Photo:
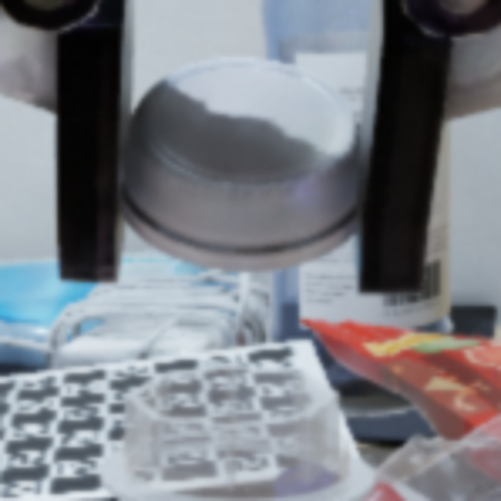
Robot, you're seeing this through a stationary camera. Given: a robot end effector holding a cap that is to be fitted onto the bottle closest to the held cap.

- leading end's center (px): (241, 195)
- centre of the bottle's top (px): (230, 393)
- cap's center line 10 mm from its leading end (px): (245, 129)
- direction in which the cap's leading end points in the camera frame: [0.11, 0.66, 0.74]
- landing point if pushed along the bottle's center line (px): (243, 359)
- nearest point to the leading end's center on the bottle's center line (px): (227, 220)
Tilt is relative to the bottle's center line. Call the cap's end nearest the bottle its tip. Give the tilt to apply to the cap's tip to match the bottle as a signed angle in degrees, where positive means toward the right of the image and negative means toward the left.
+3°
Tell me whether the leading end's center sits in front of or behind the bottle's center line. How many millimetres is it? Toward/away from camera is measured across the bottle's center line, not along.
behind, 15 mm
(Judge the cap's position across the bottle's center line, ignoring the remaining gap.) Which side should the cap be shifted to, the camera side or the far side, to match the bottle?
The camera side, 15 mm.
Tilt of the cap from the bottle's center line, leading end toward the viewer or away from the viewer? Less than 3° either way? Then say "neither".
away
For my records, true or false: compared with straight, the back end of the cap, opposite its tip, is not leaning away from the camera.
True
